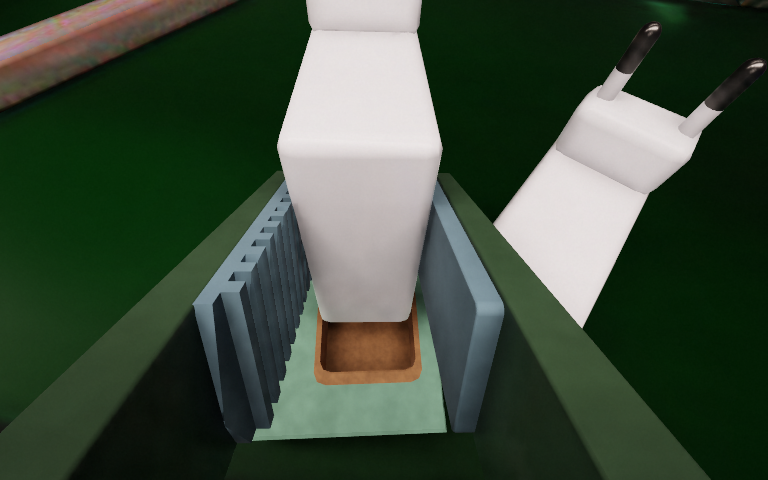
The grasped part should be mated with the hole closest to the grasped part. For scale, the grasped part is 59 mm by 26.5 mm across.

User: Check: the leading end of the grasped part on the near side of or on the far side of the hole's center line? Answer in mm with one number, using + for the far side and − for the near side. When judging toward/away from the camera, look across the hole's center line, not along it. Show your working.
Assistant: Leading end at (366,247), hole at (367,276)
Gap along the axis ≈ 5.0 mm
Pushed straight in, it lands at (366,254)
Its miss has a component of 22.9 px to the far side
Scale that way ≈ 2.53 px/mm
Offset = 22.9 / 2.53 = 9.1 mm
Answer: 9.1
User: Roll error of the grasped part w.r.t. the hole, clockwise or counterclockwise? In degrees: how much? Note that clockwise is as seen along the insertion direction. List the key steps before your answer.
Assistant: Across its leading end, its midline runs from (330,247) to (402,247)
Matched to the hole, that would run from (330,247) to (402,246)
So it's rolled about 1° clockwise
Answer: 1° clockwise
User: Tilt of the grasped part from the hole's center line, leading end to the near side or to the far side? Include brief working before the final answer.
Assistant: If it were straight, the grasped part would be seen about 29° from end-on
It's seen about 38° from end-on
Its top leans 38 - 29 = 9° to the far side, so its leading end points to the near side
Answer: Near side
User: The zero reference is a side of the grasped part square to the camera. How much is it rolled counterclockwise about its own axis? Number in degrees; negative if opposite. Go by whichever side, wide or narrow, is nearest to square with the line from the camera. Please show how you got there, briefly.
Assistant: Across its leading end, its midline runs from (330,247) to (402,247)
Square to the camera, that would run from (330,248) to (402,246)
So it's rolled about 1° clockwise
Answer: -1
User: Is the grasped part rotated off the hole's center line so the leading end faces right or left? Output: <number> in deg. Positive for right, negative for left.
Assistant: -1
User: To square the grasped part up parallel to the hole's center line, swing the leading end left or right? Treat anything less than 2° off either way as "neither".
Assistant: neither
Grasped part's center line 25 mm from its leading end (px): (365,195)
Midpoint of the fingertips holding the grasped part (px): (364,221)
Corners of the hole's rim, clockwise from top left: (328,205), (403,204), (416,369), (319,372)
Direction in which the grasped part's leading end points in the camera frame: [-0.03, 0.63, 0.78]
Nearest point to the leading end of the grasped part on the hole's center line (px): (366,271)
